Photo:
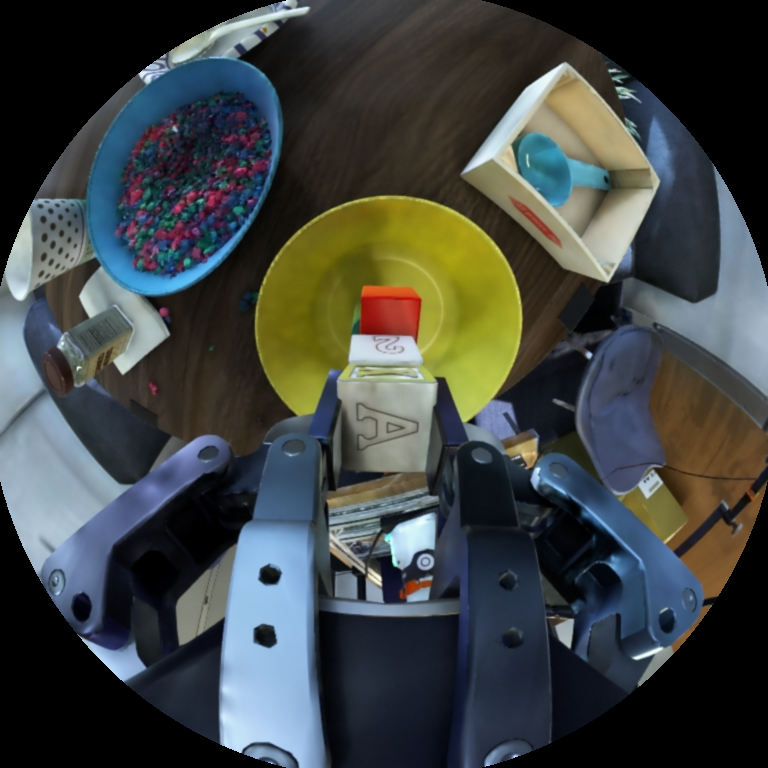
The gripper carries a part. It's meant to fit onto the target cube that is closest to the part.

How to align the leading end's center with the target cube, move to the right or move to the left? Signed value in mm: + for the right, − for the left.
0

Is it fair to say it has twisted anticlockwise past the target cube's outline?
Yes

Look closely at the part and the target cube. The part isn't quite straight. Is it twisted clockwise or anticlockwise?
anticlockwise

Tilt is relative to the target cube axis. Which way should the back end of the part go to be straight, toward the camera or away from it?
Away from the camera, by 17°.

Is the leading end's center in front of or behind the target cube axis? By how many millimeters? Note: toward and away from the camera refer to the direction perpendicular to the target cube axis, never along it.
0 mm

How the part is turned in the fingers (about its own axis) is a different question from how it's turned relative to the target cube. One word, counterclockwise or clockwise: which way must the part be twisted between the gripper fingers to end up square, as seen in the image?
clockwise

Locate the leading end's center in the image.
(385, 401)

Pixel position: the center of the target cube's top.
(384, 392)

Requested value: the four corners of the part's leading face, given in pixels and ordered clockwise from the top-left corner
(348, 363), (423, 364), (419, 435), (350, 435)

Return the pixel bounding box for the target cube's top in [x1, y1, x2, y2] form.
[347, 359, 424, 419]

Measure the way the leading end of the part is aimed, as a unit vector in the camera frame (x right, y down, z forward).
[-0.01, -0.24, 0.97]

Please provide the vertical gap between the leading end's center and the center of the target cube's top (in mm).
6 mm

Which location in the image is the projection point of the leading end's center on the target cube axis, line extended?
(385, 400)

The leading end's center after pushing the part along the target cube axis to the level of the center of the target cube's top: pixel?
(384, 393)
